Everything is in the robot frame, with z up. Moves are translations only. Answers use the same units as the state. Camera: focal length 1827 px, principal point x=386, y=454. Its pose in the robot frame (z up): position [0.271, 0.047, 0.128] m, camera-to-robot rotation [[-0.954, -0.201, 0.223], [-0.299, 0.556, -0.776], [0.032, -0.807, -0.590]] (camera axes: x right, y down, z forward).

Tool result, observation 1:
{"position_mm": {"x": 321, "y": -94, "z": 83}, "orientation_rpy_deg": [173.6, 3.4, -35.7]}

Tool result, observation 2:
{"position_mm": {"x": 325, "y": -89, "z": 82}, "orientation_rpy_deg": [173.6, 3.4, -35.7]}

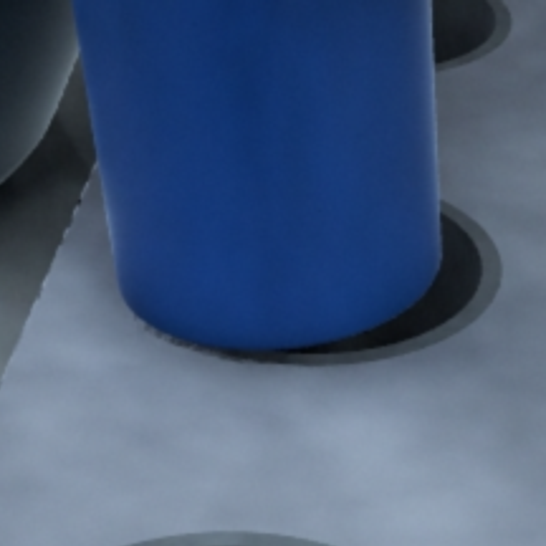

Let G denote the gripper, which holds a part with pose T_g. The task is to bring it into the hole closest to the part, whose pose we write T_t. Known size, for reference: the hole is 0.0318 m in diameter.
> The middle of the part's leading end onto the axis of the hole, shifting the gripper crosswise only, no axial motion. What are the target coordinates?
{"x": 323, "y": -93, "z": 82}
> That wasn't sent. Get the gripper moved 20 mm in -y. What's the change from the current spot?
{"x": 0, "y": -20, "z": 0}
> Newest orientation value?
[173.6, 3.4, -35.7]
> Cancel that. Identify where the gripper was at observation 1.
{"x": 321, "y": -94, "z": 83}
